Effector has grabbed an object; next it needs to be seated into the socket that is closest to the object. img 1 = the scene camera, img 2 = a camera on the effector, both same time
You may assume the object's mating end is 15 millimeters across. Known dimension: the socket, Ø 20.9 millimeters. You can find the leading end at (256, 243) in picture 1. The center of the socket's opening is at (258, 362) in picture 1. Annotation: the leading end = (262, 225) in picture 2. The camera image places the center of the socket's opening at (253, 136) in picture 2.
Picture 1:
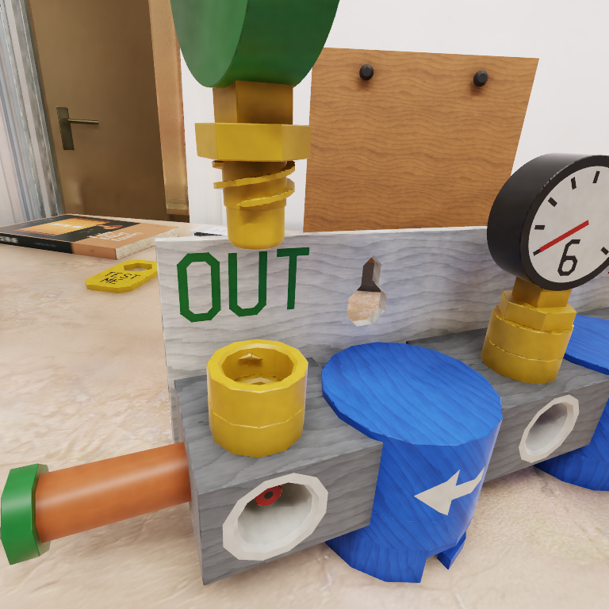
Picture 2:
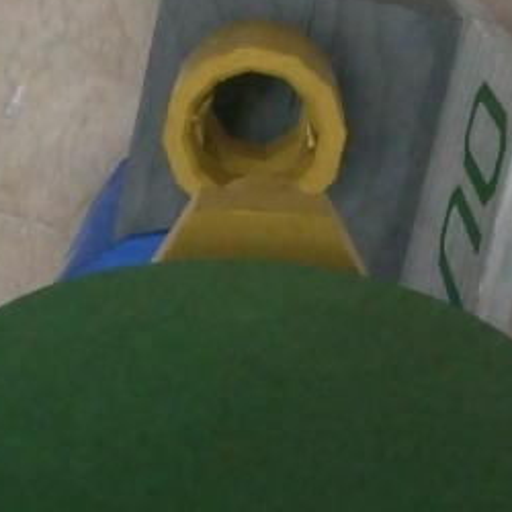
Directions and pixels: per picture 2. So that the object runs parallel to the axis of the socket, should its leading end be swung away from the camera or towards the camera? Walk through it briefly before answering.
If it were straight, the object would be seen about 23° from end-on
It's seen about 20° from end-on
Its rear end leans 23 - 20 = 3° towards the camera, so its leading end points away from the camera
So: Towards

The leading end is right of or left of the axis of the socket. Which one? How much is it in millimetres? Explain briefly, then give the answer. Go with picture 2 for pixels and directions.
Leading end at (262, 225), socket at (253, 136)
Gap along the axis ≈ 35.4 mm
Pushed straight in, it lands at (267, 138)
Its miss has a component of 14.1 px right
Scale that way ≈ 6.19 px/mm
Offset = 14.1 / 6.19 = 2.3 mm
So: Right, 2.3 mm

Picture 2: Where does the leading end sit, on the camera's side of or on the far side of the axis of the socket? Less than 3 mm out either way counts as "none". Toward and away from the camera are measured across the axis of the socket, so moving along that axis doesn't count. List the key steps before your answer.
Picture 2: leading end at (262, 225), socket at (253, 136)
Picture 1: leading end at (256, 243), socket at (258, 362)
Let g be the gap along the axis, d the offset away from picture 2's camera, and s the offset to the right in picture 2
s ≈ 2.3 mm
In picture 2 it looks 11.1 mm out along the axis: 0.31 g + 0.95 d - 0.02 s = 11.1
In picture 1 it looks 31.4 mm out along the axis: 0.86 g + 0.22 d + 0.47 s = 31.4
Solving: g = 35.2 mm, d = 0.2 mm
So: none

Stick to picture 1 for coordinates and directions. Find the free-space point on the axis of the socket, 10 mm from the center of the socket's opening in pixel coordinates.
(258, 332)

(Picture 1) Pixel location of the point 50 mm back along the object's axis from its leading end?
(250, 16)

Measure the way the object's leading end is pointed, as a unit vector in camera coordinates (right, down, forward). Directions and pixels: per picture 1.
[-0.02, 0.91, 0.41]

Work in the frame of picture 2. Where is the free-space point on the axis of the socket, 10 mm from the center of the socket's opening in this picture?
(251, 157)

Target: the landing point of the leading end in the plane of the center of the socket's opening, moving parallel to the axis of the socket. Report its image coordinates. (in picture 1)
(255, 358)
